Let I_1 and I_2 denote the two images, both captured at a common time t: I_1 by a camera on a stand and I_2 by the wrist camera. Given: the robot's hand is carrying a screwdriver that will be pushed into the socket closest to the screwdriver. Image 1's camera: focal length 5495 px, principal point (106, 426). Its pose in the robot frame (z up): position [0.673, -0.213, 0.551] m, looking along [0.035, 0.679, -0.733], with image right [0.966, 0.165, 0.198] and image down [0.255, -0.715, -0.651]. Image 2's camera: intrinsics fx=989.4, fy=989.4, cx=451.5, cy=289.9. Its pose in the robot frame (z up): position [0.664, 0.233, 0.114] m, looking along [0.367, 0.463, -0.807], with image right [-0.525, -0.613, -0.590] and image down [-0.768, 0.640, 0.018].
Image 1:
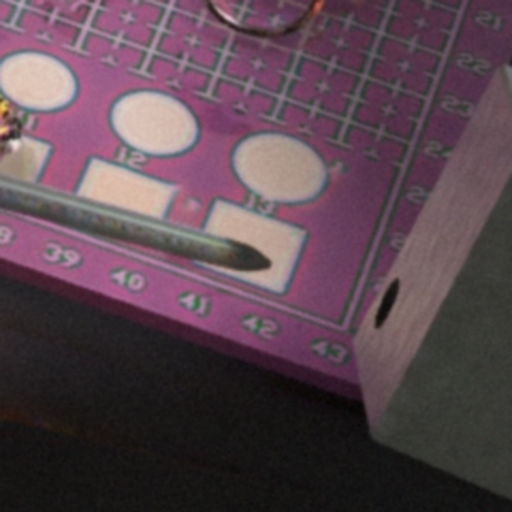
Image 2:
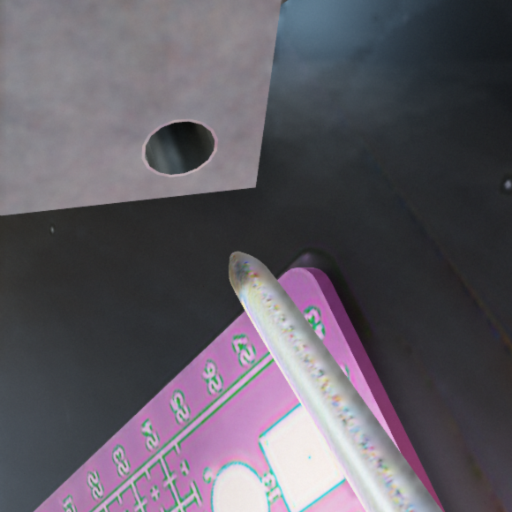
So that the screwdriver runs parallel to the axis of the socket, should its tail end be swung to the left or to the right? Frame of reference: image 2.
left
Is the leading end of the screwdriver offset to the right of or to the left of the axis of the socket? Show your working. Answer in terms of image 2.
Leading end at (235, 255), socket at (179, 148)
Gap along the axis ≈ 16.2 mm
Pushed straight in, it lands at (194, 143)
Its miss has a component of 15.5 px to the right
Scale that way ≈ 9.62 px/mm
Offset = 15.5 / 9.62 = 1.6 mm
Final answer: right
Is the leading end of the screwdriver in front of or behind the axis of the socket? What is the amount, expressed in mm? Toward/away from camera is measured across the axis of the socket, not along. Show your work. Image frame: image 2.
Image 2: leading end at (235, 255), socket at (179, 148)
Image 1: leading end at (270, 265), socket at (387, 303)
Let g be the gap along the axis, d the offset away from image 2's camera, and s the offset to the right in image 2
s ≈ 1.6 mm
In image 2 it looks 11.3 mm out along the axis: 0.7 g + 0.71 d - 0.01 s = 11.3
In image 1 it looks 15.7 mm out along the axis: 0.97 g + 0.23 d = 15.7
Solving: g = 16.2 mm, d = 0.0 mm
Final answer: 0.0 mm
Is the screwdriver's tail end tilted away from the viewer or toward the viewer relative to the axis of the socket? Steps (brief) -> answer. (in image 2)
If it were straight, the screwdriver would be seen about 51° from end-on
It's seen about 35° from end-on
Its tail end leans 51 - 35 = 16° toward the viewer, so its leading end points away from the viewer
Final answer: toward
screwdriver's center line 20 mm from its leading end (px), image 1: (138, 226)
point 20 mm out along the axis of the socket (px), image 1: (249, 242)
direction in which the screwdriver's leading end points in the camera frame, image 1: [0.86, 0.23, 0.46]
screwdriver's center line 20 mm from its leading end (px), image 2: (308, 373)
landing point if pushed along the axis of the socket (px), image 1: (382, 314)
